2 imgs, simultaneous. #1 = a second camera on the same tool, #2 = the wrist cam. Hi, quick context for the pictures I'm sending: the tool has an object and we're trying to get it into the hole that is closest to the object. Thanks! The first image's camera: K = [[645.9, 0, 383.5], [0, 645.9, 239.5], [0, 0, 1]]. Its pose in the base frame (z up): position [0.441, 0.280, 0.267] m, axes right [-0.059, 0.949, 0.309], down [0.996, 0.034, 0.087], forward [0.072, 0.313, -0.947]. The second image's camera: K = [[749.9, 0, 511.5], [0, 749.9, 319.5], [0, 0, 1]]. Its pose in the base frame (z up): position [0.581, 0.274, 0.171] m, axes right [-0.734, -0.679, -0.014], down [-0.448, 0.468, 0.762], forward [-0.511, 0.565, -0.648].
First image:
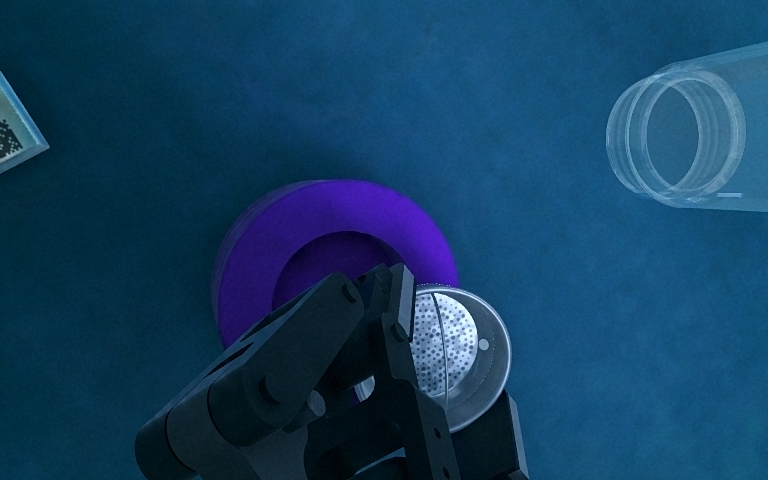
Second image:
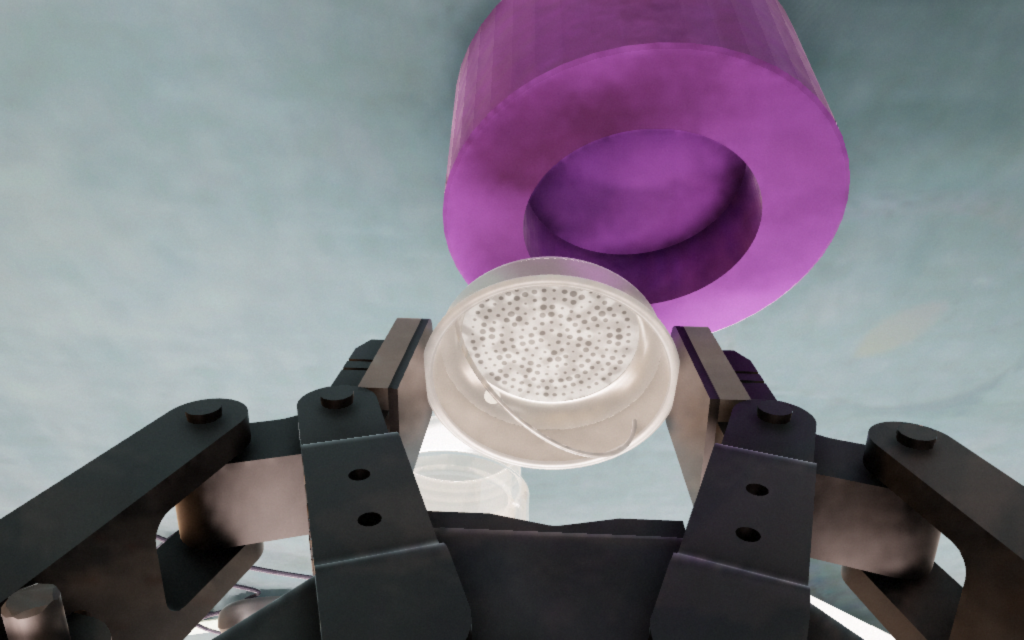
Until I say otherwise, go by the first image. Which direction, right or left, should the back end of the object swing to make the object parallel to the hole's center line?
Right

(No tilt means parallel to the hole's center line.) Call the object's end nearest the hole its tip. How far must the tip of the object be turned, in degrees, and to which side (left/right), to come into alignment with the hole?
8 degrees, left

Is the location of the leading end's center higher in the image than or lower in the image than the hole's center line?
Lower

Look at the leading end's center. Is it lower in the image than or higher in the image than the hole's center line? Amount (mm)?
Lower, 10.5 mm

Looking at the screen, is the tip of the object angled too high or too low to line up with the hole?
Too high
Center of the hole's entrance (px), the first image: (346,304)
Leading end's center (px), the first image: (423,345)
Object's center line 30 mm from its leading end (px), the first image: (446,386)
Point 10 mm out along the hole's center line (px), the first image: (353,310)
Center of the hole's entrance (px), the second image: (640,227)
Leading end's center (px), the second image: (550,336)
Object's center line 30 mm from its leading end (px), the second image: (549,438)
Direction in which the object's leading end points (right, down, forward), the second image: [0.04, -0.61, 0.79]
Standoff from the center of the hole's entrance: 25.1 mm
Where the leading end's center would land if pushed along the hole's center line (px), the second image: (548,254)
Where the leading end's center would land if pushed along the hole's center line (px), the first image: (398,329)
